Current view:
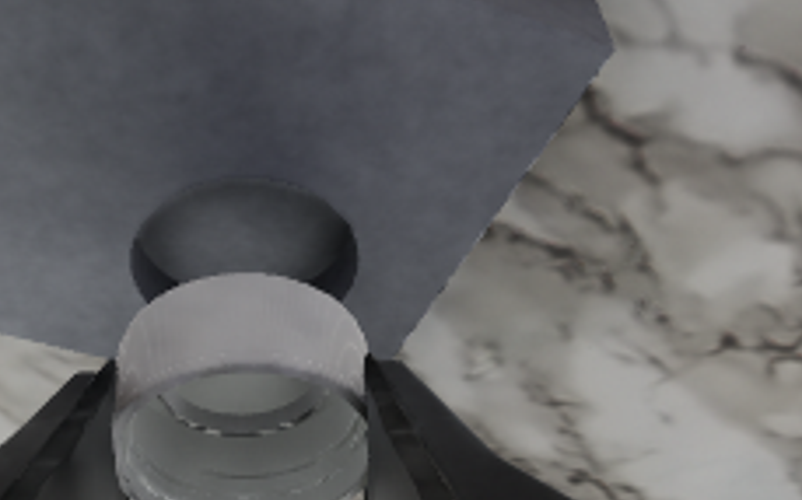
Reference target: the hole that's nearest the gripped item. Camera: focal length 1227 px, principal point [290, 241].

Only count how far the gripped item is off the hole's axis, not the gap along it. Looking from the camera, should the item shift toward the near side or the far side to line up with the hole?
Far side
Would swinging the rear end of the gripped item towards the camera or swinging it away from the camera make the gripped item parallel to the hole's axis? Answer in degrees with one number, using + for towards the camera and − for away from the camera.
0
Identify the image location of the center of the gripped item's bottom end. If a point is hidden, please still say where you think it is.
[242, 355]
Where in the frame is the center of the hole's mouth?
[244, 264]
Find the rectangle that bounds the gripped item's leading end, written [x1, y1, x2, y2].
[119, 267, 366, 431]
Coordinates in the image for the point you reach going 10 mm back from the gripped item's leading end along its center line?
[244, 420]
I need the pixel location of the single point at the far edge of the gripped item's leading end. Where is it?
[244, 432]
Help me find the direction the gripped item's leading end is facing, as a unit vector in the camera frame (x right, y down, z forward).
[-0.05, -0.68, 0.73]
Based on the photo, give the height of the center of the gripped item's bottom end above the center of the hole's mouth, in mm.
24.5 mm
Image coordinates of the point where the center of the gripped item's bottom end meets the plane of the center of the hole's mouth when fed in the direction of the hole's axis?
[240, 218]
